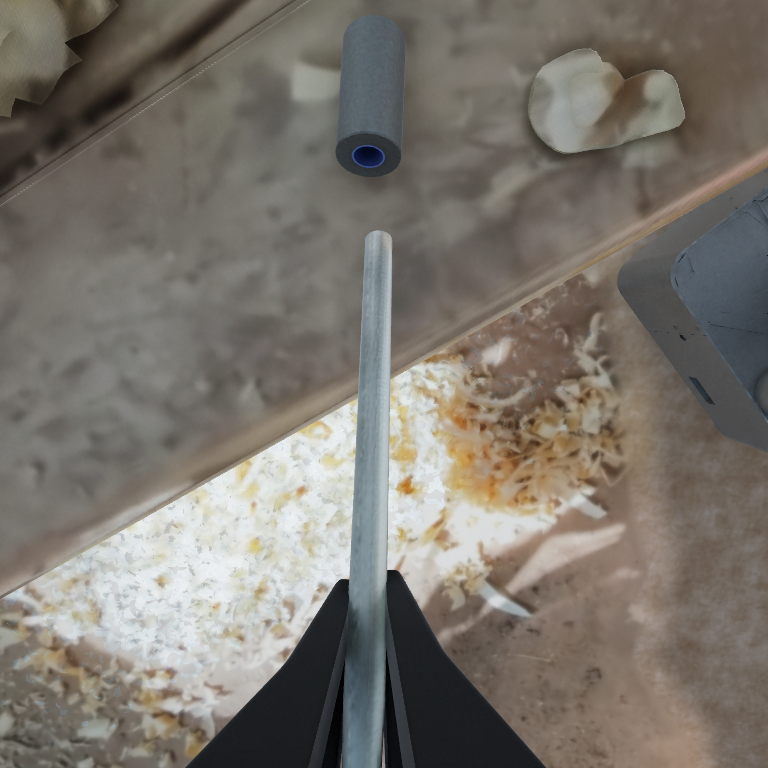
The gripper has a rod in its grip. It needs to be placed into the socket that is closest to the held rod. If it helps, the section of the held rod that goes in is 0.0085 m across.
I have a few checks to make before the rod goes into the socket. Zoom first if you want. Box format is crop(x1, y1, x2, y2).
crop(250, 110, 500, 360)
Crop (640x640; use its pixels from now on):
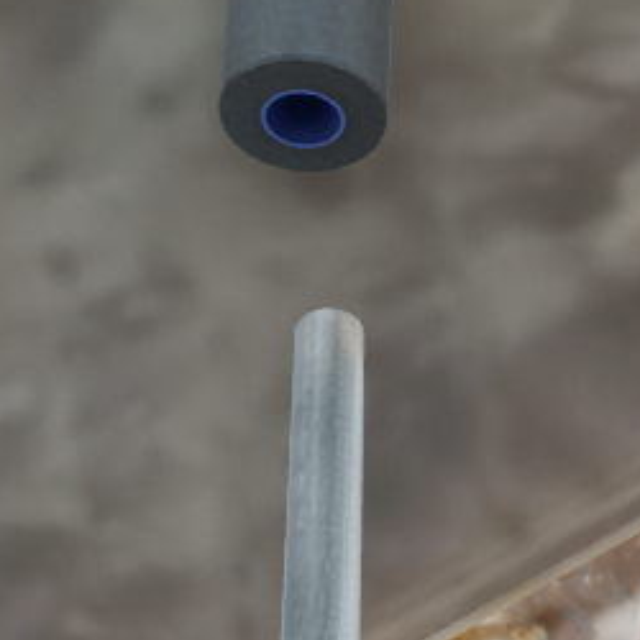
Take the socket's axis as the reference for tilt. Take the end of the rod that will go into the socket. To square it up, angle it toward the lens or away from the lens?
Toward the lens
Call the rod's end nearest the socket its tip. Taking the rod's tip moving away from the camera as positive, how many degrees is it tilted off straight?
17°
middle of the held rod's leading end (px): (329, 329)
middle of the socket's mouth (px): (303, 119)
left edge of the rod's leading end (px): (294, 326)
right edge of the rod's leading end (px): (364, 331)
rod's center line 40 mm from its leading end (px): (320, 614)
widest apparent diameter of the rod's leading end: 69 px
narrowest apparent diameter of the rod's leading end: 51 px
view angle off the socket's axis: 54 degrees
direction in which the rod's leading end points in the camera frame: [0.02, -0.90, 0.44]
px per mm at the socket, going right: 8.0
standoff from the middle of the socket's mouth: 27.9 mm
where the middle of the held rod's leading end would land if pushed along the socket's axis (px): (339, 121)
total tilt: 17 degrees
